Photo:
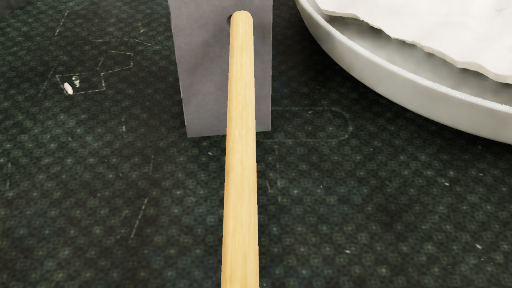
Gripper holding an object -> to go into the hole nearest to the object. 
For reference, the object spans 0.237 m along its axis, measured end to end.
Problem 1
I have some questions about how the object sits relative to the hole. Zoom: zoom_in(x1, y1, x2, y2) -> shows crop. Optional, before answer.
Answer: zoom_in(200, 0, 300, 100)
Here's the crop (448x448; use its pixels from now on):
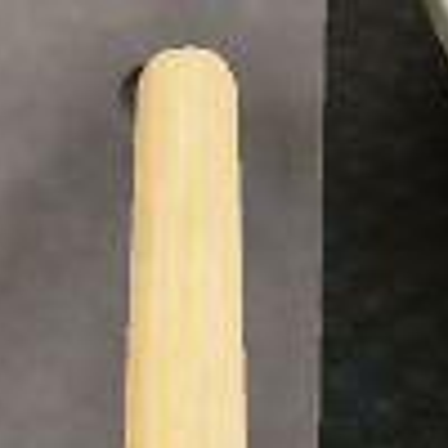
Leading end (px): [187, 79]
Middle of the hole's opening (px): [171, 105]
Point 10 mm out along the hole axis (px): [187, 204]
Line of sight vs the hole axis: 32 degrees
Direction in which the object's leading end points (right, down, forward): [-0.01, -0.77, 0.64]
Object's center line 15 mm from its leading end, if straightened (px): [214, 237]
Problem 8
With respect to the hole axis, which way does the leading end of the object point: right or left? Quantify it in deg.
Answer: Right, 6 degrees
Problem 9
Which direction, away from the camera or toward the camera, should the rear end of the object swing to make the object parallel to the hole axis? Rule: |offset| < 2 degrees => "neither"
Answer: Toward
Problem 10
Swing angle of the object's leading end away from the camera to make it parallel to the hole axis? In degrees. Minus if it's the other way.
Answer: 5
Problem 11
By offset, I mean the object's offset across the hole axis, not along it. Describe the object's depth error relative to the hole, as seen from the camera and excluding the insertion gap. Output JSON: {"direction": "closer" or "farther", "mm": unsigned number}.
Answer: {"direction": "closer", "mm": 4}
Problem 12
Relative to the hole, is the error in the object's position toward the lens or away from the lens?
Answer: Toward the lens
